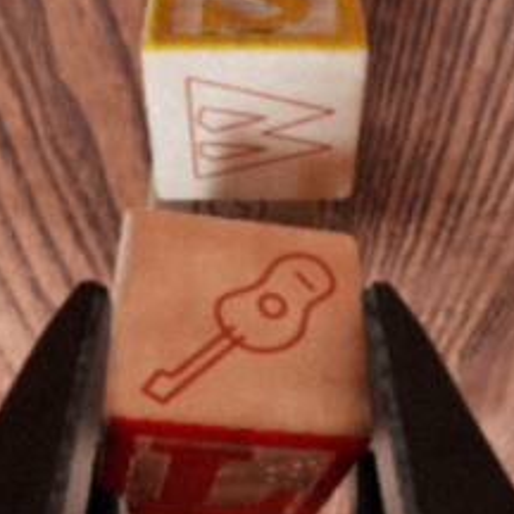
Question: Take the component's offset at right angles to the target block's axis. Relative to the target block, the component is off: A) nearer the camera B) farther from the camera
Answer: B
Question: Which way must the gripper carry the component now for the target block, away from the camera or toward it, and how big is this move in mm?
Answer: Toward the camera, 12.8 mm.
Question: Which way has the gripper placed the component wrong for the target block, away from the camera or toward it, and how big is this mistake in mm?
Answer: Away from the camera, 12.8 mm.
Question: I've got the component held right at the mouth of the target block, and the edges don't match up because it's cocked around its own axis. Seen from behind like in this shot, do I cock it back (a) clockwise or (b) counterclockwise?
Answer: b
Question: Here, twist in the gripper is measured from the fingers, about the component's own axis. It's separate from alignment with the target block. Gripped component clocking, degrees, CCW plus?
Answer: -12°
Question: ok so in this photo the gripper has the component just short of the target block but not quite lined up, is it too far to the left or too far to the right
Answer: too far to the left
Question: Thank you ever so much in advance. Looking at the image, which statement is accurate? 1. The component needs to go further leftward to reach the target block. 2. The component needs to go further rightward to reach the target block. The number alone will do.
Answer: 2
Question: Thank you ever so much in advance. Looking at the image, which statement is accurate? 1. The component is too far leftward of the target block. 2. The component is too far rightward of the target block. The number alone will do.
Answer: 1
